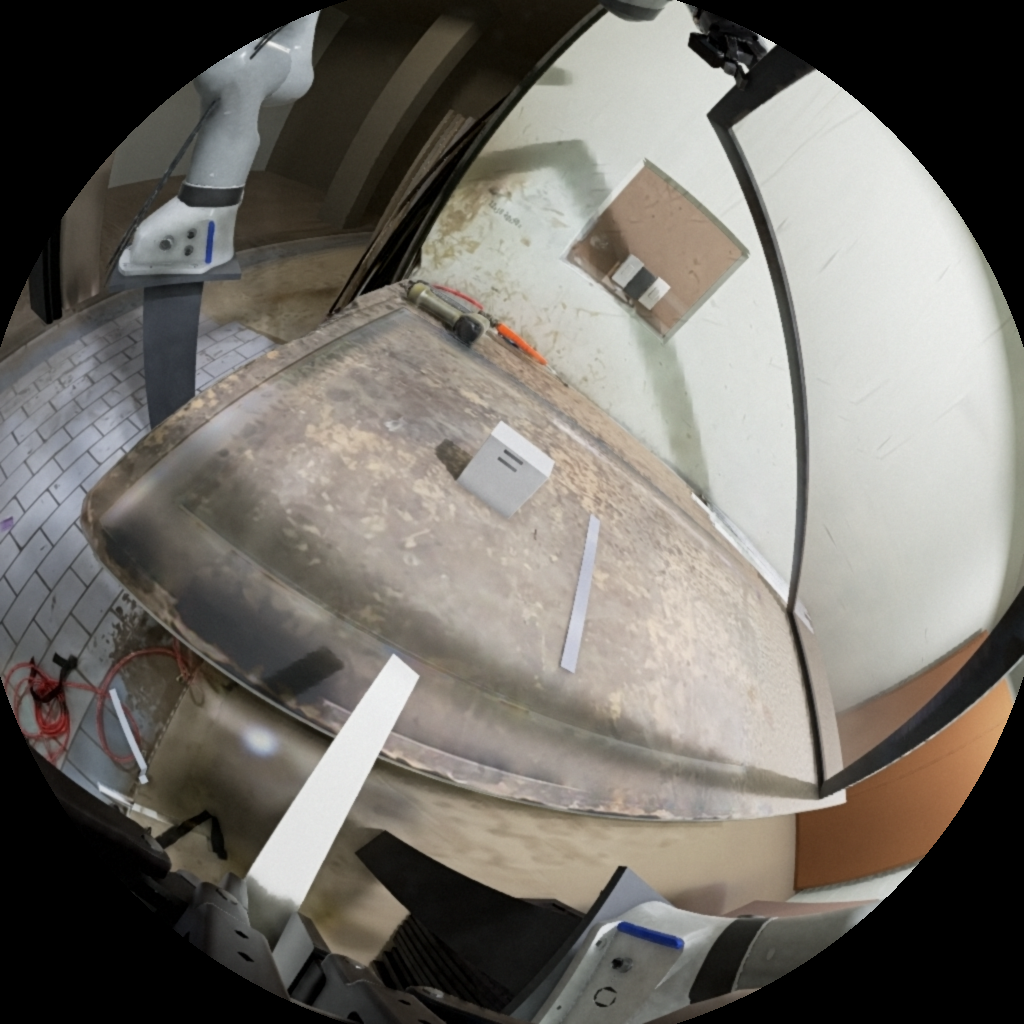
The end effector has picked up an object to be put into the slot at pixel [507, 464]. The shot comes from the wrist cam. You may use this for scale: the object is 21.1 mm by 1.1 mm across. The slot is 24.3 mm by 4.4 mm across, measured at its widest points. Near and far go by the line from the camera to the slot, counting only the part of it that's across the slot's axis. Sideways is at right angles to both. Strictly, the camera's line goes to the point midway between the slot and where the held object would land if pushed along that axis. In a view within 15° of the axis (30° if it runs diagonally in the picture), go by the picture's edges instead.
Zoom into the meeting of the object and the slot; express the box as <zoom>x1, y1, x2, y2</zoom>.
<zoom>210, 420, 670, 880</zoom>
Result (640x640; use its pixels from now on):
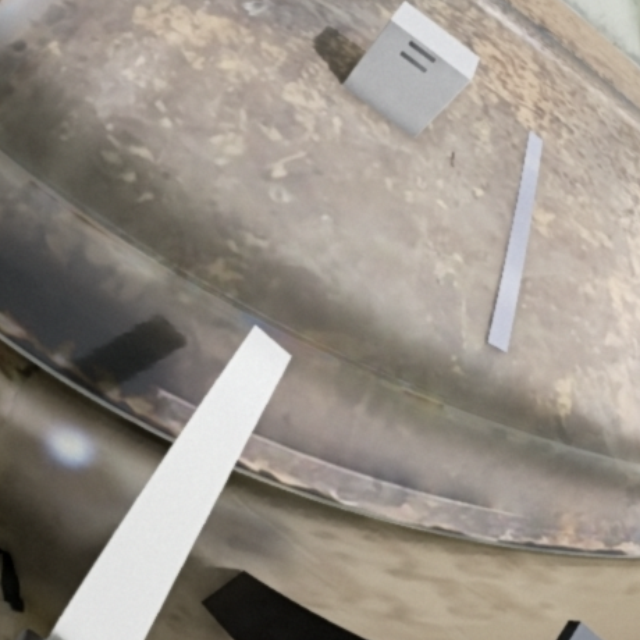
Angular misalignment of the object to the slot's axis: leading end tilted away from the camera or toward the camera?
Away
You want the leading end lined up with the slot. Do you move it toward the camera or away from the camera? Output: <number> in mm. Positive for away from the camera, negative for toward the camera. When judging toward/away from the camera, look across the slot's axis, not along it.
13.2
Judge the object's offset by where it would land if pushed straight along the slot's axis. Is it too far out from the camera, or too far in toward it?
Too far in toward the camera, 13.2 mm.
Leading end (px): (272, 341)
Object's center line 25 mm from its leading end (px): (253, 374)
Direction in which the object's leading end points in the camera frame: [0.07, -0.17, 0.98]
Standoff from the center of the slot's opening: 250.1 mm
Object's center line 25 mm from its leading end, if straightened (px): (248, 389)
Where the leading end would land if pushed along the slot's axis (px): (426, 53)
